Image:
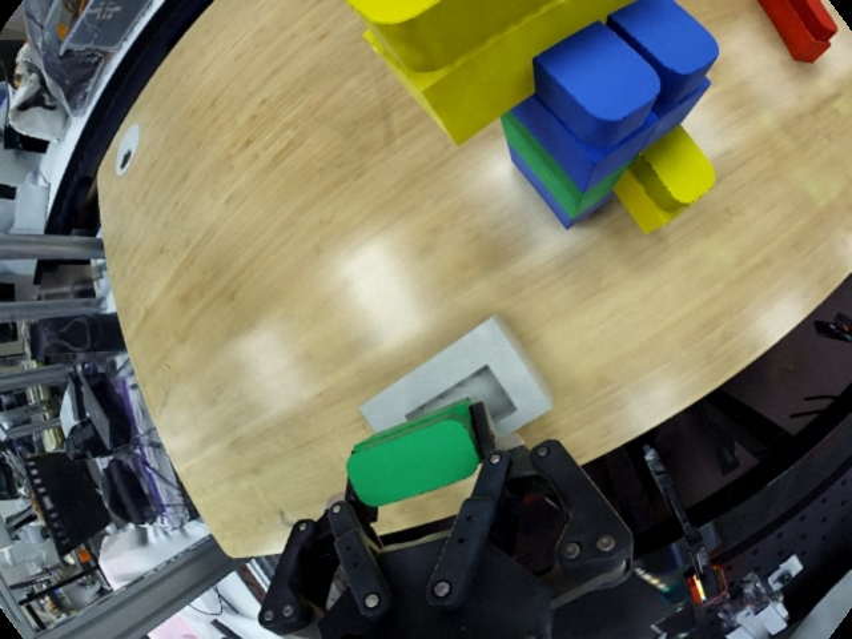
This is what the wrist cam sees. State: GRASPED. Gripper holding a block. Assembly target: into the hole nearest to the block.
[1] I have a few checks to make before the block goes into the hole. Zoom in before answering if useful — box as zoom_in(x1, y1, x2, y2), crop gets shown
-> zoom_in(360, 310, 580, 530)
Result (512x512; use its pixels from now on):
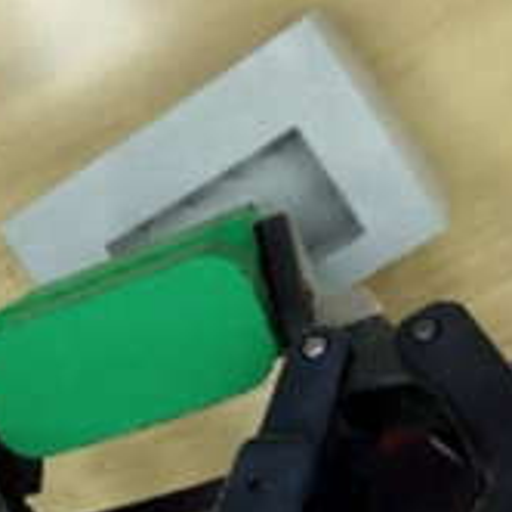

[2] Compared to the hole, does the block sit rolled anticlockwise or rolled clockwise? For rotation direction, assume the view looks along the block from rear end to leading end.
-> Clockwise

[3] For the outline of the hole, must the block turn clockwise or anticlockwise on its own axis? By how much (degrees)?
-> Anticlockwise, 10 deg

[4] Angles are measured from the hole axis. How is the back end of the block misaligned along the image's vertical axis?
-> Tilted up

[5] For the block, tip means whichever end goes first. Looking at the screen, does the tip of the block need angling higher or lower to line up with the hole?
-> Higher

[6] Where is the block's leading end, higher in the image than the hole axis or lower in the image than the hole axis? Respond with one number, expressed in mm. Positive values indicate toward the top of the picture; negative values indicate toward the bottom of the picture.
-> -12

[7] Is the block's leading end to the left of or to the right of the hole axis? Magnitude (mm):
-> Left, 13 mm

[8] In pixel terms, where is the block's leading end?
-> [165, 301]

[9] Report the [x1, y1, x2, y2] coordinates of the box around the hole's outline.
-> [103, 124, 367, 342]

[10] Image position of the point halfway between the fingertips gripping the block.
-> [143, 294]

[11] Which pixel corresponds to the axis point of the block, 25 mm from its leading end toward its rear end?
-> [147, 324]

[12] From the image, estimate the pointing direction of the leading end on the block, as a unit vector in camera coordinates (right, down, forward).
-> [0.17, 0.12, 0.98]

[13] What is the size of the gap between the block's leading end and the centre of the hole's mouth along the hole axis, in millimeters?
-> 18 mm

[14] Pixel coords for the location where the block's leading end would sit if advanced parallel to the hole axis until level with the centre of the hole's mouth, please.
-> [184, 276]
